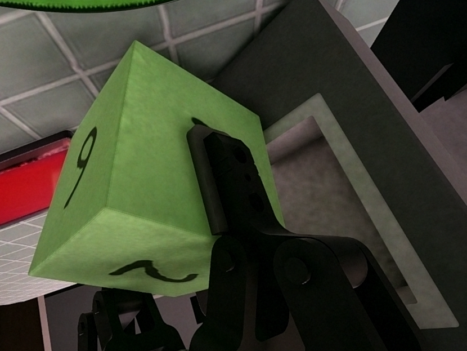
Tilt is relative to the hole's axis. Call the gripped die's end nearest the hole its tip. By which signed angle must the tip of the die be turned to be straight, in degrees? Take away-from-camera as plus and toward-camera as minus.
+2°

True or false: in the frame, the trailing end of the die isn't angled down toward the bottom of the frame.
True

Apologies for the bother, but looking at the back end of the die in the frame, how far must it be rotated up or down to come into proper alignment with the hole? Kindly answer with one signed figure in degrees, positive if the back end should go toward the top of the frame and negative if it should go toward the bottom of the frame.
-19°

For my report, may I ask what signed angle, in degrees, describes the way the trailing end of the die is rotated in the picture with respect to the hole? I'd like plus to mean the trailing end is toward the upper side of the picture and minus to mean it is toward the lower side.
+19°

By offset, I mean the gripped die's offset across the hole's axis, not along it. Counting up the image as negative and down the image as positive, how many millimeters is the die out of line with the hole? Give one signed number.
-11.7 mm

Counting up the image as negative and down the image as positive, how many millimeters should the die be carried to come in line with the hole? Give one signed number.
+11.7 mm

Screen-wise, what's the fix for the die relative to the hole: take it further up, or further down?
Take it further down on the screen.

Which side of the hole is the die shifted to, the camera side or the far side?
The far side, 22.4 mm.

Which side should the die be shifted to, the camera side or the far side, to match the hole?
The camera side, 22.4 mm.

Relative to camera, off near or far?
Far
